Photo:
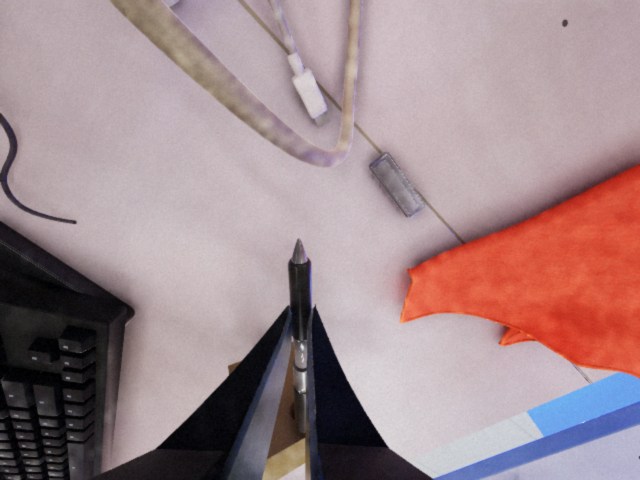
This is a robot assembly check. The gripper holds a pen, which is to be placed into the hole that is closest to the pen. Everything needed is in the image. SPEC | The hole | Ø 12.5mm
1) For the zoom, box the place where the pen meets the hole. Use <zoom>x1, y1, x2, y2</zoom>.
<zoom>260, 360, 360, 460</zoom>
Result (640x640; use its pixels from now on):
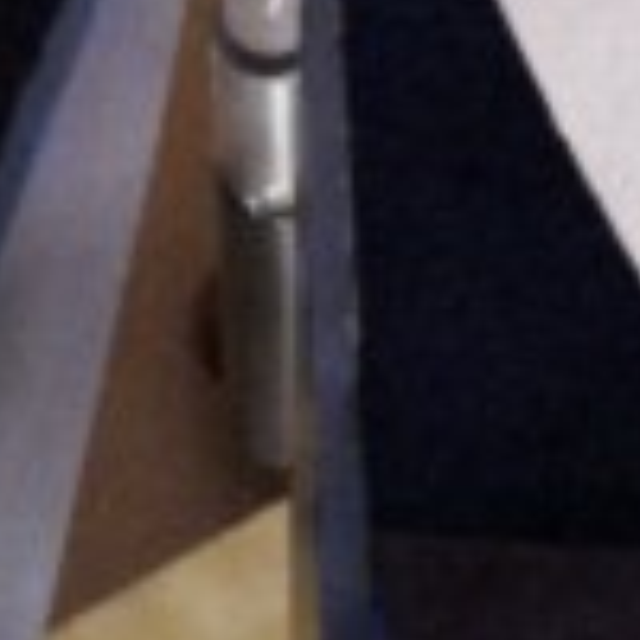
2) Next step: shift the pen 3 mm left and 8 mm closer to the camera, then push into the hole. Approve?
No. That move goes the wrong way. Move the pen 3 mm left and 8 mm farther from the camera. Then guide it straight in.
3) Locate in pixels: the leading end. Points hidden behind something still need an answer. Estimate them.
(285,403)
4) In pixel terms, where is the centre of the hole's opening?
(256,319)
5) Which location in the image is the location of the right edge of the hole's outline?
(315,314)
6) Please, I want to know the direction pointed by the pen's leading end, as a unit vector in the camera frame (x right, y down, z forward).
[-0.01, 0.91, 0.42]
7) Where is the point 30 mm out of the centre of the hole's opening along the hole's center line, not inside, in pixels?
(250,137)
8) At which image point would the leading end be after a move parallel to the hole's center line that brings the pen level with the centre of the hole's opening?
(285,407)
